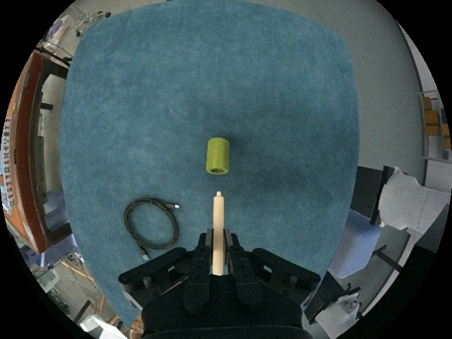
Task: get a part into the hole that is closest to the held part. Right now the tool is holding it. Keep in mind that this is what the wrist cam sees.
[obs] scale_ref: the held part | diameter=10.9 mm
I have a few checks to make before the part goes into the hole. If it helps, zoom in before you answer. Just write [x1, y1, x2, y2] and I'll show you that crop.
[190, 150, 290, 250]
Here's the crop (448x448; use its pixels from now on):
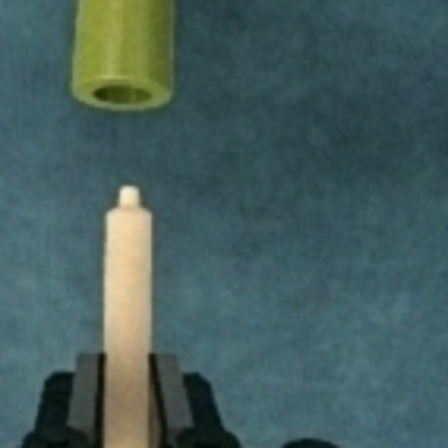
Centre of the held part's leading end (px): [129, 187]
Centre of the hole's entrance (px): [121, 95]
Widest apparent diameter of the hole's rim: 59 px
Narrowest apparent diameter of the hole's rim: 18 px
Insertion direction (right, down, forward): [0.03, -0.95, 0.32]
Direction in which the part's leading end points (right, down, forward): [0.01, -0.95, 0.32]
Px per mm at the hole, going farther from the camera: 1.2
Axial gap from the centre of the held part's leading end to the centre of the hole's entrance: 25.6 mm
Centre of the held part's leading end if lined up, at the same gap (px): [117, 190]
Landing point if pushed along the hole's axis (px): [133, 89]
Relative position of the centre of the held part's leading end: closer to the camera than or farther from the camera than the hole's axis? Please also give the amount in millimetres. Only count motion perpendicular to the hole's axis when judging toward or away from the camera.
Can't tell exactly from this view: probably between 8.0 mm closer and 4.0 mm farther. I'd look again from closer, or from another side.
